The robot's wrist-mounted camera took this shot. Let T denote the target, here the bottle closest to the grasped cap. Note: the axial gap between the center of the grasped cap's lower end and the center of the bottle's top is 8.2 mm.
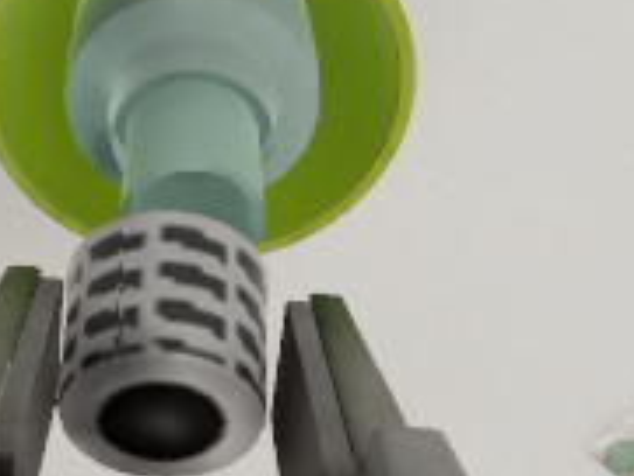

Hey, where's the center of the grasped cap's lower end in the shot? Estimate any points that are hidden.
[167, 287]
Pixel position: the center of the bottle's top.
[192, 222]
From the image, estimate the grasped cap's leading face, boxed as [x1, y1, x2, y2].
[66, 210, 269, 354]
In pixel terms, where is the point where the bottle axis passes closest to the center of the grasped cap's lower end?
[192, 260]
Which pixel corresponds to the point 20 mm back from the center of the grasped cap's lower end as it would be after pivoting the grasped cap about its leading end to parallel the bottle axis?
[164, 394]
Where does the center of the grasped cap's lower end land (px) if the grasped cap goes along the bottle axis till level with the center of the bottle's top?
[169, 248]
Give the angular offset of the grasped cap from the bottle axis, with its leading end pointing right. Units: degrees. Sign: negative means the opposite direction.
1
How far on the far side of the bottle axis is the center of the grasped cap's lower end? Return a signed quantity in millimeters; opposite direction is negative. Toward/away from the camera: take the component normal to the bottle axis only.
4.7
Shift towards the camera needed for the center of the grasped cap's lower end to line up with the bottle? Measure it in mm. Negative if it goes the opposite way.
4.7
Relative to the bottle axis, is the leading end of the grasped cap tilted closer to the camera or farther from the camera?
Closer
